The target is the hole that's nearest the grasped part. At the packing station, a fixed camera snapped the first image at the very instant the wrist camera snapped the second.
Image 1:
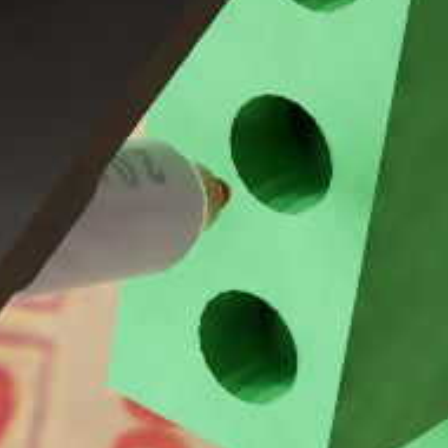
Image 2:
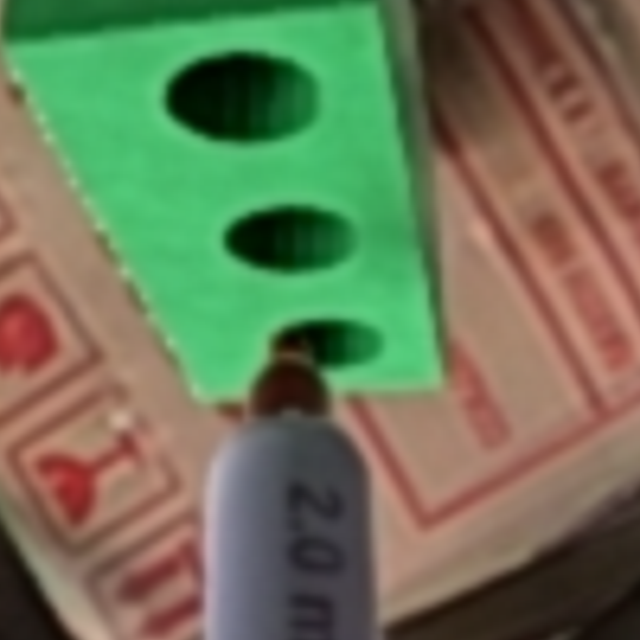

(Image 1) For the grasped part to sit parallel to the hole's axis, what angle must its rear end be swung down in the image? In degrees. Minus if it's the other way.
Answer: 9

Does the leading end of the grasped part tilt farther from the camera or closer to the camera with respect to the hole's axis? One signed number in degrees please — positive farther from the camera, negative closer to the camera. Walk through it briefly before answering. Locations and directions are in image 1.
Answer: Leading end at [224, 192]
20 mm back along its center line: [140, 205]
If it were straight, that would be at [121, 247]
The difference has a component of 31.5 px closer to the camera
At about 6.33 px/mm, that's 31.5 / 6.33 = 5.0 mm
Its rear end leans asin(5.0 / 20) = 14° that way, so its leading end points farther from the camera
=> 14

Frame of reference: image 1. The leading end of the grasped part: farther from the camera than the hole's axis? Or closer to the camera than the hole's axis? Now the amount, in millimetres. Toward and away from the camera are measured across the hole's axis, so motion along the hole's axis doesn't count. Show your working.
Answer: Image 1: leading end at [224, 192], hole at [280, 154]
Image 2: leading end at [288, 330], hole at [292, 241]
Let g be the gap along the axis, d the offset away from image 1's camera, and s the offset downward in image 1
s ≈ 0.8 mm
In image 1 it looks 7.9 mm out along the axis: 0.66 g + 0.75 d = 7.9
In image 2 it looks 9.6 mm out along the axis: 0.87 g + 0.4 d + 0.28 s = 9.6
Solving: g = 10.0 mm, d = 1.8 mm
=> Farther, 1.8 mm

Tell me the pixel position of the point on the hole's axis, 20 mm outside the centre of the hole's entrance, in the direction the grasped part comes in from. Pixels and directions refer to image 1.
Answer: [180, 208]

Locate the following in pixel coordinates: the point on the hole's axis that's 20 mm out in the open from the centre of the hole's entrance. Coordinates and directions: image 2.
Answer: [292, 410]

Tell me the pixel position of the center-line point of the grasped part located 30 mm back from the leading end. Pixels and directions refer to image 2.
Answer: [291, 565]

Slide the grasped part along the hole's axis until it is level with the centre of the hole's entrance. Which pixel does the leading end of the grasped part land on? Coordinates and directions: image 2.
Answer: [289, 249]

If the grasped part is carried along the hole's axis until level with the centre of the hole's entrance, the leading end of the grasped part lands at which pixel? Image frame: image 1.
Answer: [273, 165]
